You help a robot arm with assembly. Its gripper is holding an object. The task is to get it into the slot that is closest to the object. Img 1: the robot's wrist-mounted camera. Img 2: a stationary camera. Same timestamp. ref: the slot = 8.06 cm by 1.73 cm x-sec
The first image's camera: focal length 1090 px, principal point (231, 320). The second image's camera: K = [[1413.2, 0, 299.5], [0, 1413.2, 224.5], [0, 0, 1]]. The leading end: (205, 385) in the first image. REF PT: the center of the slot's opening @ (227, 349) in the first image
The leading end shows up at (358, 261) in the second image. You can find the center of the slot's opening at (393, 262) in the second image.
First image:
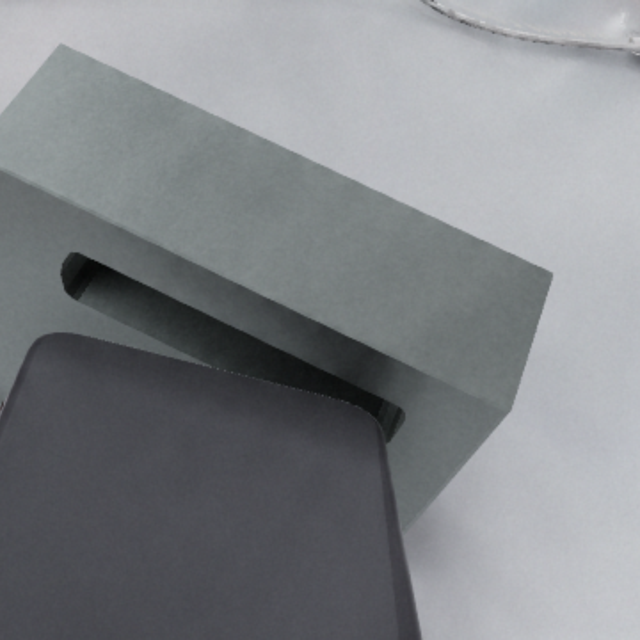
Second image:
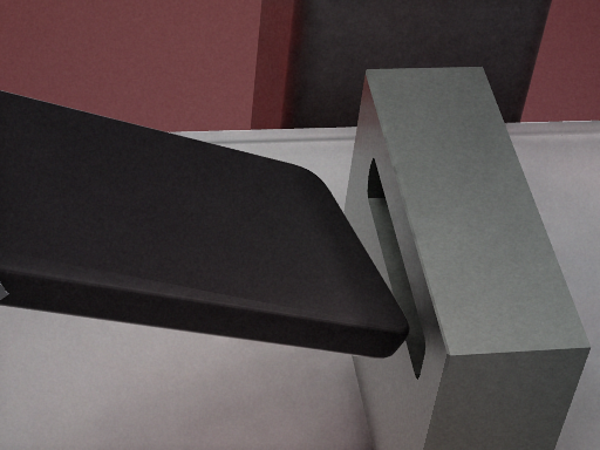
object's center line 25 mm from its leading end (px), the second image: (295, 249)
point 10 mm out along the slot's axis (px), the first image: (208, 384)
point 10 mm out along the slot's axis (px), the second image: (361, 263)
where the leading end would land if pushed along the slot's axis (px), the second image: (393, 259)
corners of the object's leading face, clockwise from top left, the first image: (59, 325), (360, 401), (345, 441), (49, 368)
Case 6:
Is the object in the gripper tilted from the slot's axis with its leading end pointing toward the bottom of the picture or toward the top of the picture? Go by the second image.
down
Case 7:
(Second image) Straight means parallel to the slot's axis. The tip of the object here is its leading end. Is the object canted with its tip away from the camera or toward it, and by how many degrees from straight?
Tip away from the camera, 31°
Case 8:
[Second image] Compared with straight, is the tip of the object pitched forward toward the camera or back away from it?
The tip is pitched back away from the camera.
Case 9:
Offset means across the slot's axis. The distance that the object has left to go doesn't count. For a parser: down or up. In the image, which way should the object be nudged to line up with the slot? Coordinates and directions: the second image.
down
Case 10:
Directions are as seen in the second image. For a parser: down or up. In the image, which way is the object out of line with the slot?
up
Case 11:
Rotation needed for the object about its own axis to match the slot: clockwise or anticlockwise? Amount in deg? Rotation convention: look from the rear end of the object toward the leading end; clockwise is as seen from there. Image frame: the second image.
3 degrees clockwise
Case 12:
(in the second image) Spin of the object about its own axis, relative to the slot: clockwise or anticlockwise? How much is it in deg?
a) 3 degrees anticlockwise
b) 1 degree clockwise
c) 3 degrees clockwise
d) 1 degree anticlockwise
a
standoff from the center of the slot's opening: 10.8 mm
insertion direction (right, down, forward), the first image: [0.39, -0.72, 0.58]
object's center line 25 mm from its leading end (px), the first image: (199, 449)
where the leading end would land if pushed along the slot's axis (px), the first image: (225, 347)
